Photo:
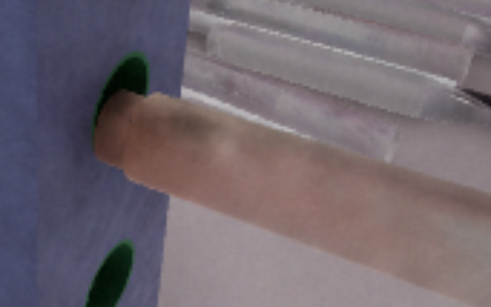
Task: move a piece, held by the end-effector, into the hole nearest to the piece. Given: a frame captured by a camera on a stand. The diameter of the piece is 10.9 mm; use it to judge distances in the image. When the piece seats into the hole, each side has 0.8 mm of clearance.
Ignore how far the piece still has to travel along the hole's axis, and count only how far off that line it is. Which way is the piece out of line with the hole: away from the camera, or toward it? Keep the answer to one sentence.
It is out of line toward the camera.
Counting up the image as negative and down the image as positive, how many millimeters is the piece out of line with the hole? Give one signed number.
+3 mm
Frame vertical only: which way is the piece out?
Toward the bottom
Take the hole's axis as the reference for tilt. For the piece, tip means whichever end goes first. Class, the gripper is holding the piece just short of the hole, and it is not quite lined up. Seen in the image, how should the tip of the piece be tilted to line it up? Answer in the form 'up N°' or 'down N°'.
up 2.6°
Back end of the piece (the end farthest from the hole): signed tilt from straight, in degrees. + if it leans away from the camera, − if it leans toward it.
-3.2°
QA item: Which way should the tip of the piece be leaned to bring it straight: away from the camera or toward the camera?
The tip should be leaned 3.2° toward the camera.
